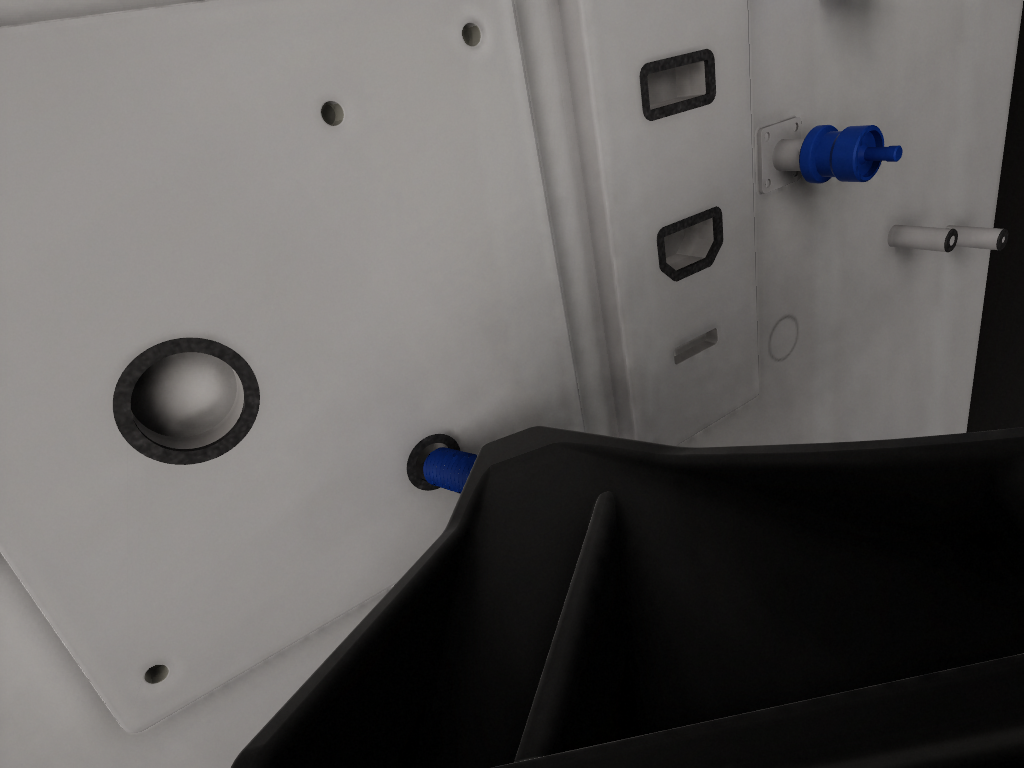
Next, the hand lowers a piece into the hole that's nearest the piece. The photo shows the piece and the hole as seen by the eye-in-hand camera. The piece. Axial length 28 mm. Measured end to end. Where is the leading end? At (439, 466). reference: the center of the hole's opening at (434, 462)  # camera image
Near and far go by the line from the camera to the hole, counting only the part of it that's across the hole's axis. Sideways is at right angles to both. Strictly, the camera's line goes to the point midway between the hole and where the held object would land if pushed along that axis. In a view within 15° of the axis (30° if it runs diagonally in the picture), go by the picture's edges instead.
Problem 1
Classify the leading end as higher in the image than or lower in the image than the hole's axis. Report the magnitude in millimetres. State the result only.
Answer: 0.0 mm
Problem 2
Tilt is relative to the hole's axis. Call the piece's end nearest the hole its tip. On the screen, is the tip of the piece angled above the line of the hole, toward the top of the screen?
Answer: No
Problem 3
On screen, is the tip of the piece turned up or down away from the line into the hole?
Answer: down
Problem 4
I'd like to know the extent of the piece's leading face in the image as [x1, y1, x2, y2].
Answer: [422, 446, 455, 485]
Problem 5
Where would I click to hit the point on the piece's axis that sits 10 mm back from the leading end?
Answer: (467, 473)
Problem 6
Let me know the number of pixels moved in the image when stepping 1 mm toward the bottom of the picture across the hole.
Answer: 4.8
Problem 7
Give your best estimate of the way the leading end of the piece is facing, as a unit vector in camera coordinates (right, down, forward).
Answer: [-0.64, -0.05, 0.77]
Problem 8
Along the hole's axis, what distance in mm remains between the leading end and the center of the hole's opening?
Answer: 2.4 mm
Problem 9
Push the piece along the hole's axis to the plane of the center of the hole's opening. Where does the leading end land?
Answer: (434, 462)
